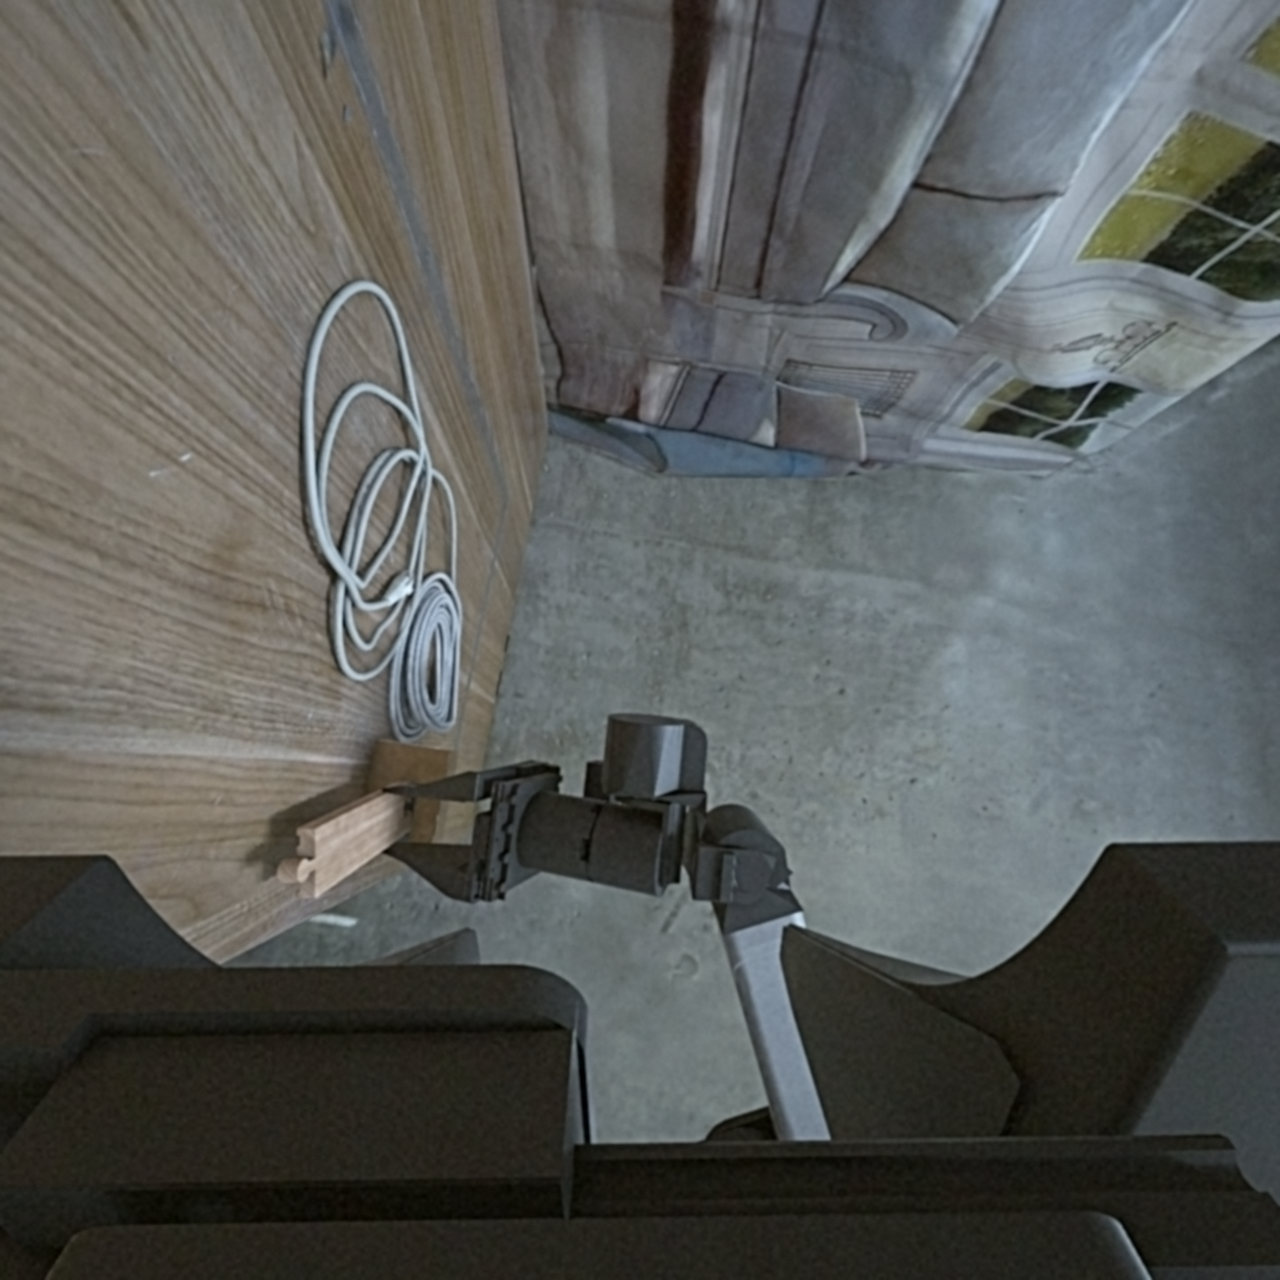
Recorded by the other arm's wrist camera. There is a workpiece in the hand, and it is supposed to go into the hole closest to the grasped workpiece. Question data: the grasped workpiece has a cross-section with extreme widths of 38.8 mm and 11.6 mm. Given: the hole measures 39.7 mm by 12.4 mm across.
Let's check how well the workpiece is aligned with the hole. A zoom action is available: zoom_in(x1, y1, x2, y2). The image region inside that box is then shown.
zoom_in(310, 760, 440, 890)
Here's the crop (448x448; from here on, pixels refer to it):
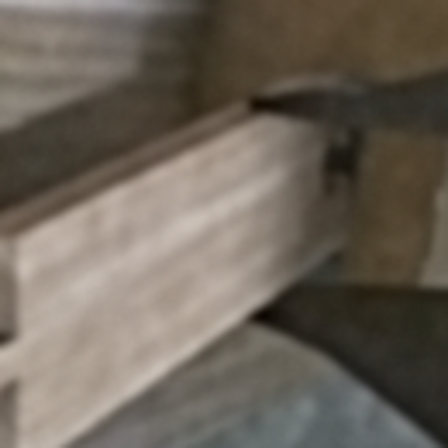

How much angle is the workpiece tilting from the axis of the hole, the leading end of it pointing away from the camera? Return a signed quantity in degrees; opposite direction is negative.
-5.4

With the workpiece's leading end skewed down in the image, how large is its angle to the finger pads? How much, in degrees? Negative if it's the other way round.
-1.4

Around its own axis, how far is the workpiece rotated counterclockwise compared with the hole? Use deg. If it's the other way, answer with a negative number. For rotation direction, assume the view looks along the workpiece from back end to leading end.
9.9

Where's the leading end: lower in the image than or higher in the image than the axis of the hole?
higher

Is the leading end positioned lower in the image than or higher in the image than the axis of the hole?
higher

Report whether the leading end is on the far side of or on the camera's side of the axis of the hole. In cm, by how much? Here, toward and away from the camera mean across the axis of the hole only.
camera's side, 0.4 cm

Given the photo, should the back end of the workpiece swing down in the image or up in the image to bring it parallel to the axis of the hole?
up

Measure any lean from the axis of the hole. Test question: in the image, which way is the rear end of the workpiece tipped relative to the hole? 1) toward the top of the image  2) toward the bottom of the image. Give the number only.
2
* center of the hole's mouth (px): (325, 181)
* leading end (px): (324, 157)
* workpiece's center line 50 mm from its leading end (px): (236, 209)
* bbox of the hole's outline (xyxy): [281, 92, 369, 272]
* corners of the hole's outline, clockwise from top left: (316, 92), (369, 99), (334, 272), (281, 265)
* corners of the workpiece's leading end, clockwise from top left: (299, 73), (349, 72), (350, 242), (300, 243)
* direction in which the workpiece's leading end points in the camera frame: [-0.01, 0.05, 1.00]
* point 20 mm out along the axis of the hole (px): (298, 191)
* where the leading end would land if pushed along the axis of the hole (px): (334, 154)
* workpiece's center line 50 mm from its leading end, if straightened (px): (252, 181)
